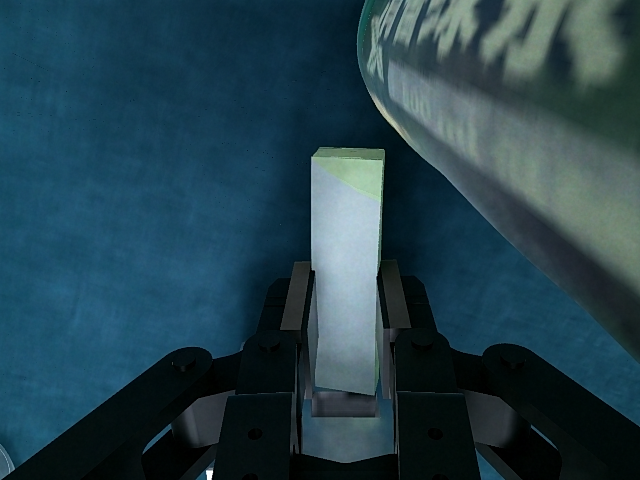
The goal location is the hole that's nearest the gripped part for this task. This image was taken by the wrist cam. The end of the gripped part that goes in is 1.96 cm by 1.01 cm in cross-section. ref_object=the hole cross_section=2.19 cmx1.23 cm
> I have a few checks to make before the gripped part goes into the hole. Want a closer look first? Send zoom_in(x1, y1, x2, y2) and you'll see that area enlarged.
zoom_in(170, 150, 480, 460)
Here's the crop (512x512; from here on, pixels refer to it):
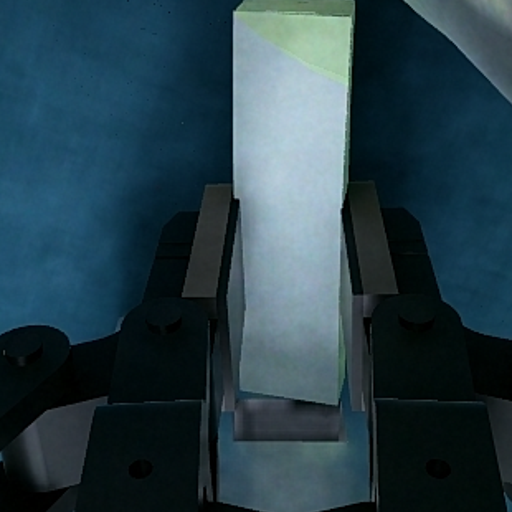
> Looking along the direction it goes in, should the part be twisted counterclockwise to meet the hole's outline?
Yes.
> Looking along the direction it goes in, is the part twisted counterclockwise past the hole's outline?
No.
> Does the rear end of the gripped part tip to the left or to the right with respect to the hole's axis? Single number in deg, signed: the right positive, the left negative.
0
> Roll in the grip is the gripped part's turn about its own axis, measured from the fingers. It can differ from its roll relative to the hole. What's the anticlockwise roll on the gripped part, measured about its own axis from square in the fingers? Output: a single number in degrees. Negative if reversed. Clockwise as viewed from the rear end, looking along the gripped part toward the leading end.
-13
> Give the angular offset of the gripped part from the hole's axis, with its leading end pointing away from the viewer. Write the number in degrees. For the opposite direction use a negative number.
0
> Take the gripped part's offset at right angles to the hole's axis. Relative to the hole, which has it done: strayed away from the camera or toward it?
away
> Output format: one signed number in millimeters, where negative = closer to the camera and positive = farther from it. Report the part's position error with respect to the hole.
5.1
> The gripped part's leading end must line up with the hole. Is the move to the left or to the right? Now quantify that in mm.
left, 0.9 mm
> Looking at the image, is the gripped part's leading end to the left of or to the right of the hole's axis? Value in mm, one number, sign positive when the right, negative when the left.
0.9
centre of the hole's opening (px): [288, 419]
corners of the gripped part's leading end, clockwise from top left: [252, 362], [345, 377], [337, 408], [238, 391]
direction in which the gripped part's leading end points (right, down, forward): [0.01, 0.93, 0.36]
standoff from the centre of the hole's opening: 4.4 mm
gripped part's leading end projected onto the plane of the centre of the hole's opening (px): [292, 402]
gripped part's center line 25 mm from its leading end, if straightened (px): [294, 273]
